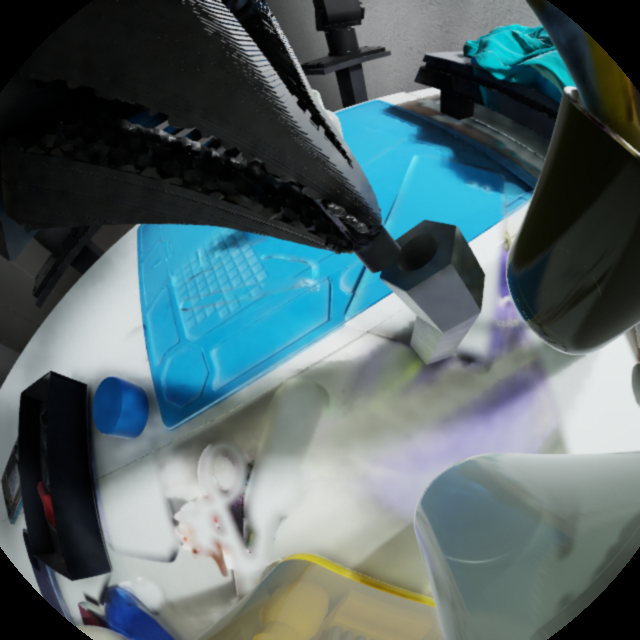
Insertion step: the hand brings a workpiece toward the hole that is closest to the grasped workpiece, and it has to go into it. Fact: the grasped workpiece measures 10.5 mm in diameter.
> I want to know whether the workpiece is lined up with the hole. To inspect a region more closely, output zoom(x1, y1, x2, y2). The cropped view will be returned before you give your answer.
zoom(330, 210, 520, 400)
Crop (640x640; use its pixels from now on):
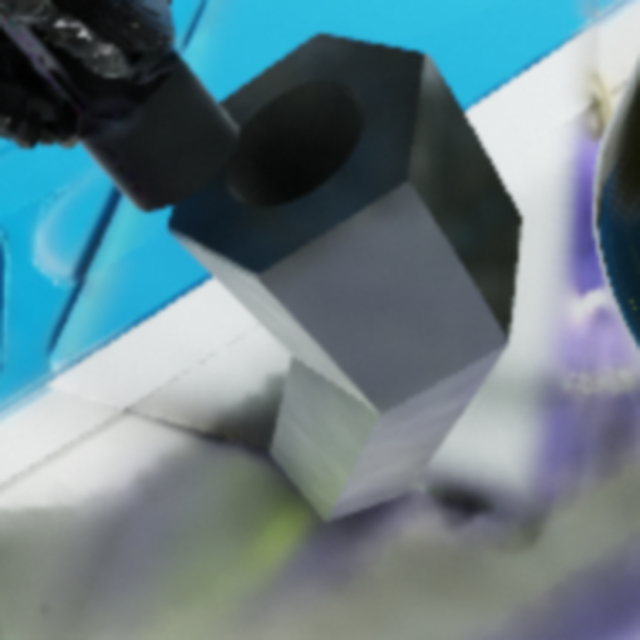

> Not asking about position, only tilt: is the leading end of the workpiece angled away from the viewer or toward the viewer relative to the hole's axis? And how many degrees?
Toward, 9.6°

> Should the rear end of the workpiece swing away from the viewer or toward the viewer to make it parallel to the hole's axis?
Toward

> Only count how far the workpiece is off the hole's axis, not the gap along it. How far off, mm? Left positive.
8.3 mm

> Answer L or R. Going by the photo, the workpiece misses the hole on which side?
L

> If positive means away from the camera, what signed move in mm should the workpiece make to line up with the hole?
+5.0 mm

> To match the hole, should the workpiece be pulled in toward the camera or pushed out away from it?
Pushed out
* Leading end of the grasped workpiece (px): [185, 166]
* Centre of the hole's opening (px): [292, 141]
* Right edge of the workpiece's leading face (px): [236, 125]
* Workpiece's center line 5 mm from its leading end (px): [147, 120]
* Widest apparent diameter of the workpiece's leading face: 129 px
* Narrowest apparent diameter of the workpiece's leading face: 52 px
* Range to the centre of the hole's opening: 8.3 cm
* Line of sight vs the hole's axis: 54.0°
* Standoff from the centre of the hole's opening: 8.8 mm
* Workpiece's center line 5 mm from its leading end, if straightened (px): [147, 127]
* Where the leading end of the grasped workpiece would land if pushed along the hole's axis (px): [245, 229]
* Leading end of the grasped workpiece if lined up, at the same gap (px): [237, 75]
